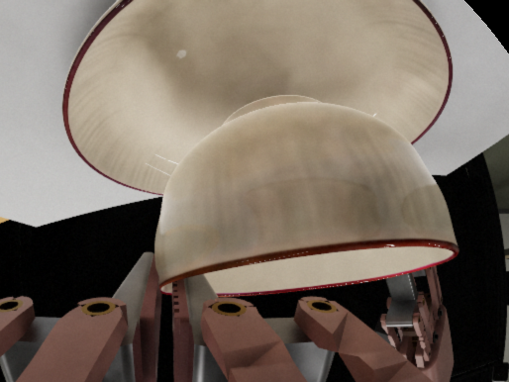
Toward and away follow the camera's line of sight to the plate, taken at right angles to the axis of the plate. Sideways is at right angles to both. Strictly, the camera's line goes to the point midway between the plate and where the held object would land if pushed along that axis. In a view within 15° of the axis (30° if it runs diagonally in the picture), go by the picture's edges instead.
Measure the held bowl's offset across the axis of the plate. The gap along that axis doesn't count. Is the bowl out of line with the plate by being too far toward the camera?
Yes
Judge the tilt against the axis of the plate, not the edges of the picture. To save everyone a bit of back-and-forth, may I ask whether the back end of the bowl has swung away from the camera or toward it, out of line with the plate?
Toward
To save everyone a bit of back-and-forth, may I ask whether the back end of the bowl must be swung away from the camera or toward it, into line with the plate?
Away
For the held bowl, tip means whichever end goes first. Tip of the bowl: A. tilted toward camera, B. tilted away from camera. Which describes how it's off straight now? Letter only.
B
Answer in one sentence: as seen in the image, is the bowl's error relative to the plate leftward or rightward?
Its error is rightward.
